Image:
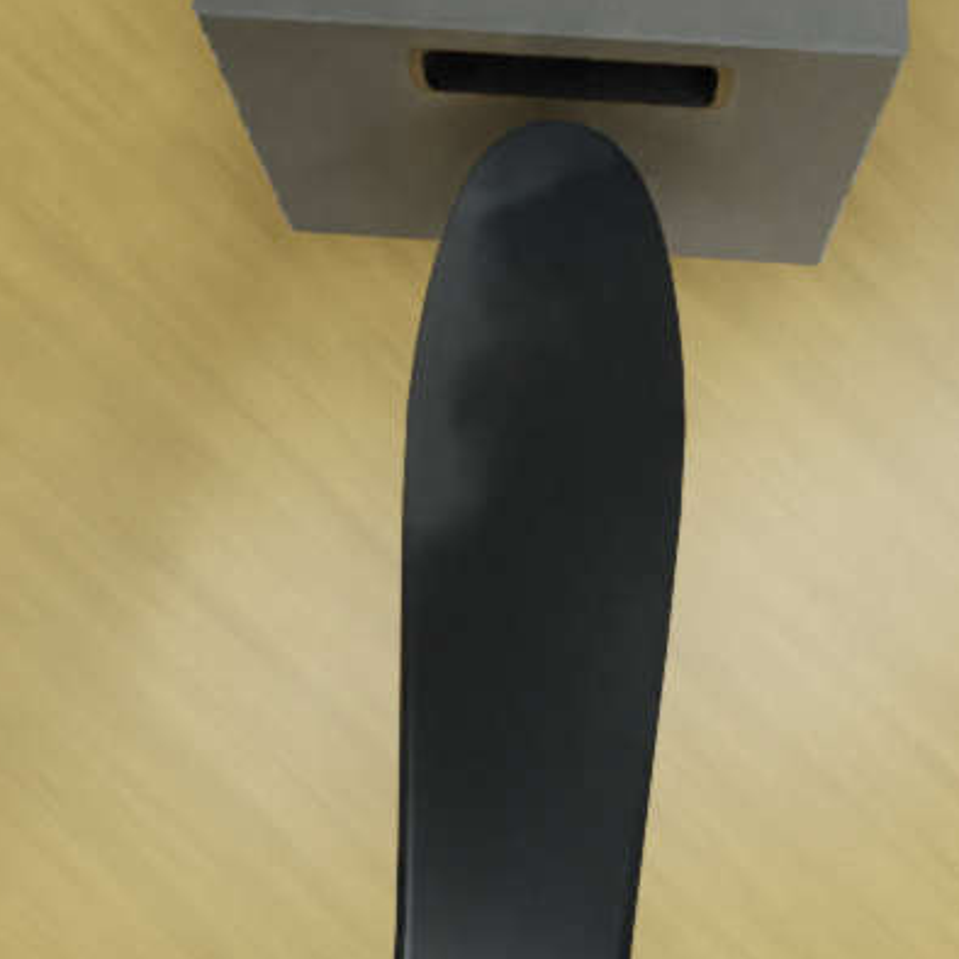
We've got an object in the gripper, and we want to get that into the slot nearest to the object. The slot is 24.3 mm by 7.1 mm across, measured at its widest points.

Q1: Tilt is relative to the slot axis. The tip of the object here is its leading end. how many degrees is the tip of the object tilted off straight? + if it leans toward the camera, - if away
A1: -7°
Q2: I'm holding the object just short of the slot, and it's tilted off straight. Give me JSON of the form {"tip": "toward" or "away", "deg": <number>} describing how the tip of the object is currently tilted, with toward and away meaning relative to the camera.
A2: {"tip": "away", "deg": 7}
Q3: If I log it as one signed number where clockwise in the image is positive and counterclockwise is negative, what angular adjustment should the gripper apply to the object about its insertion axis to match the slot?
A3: -7°
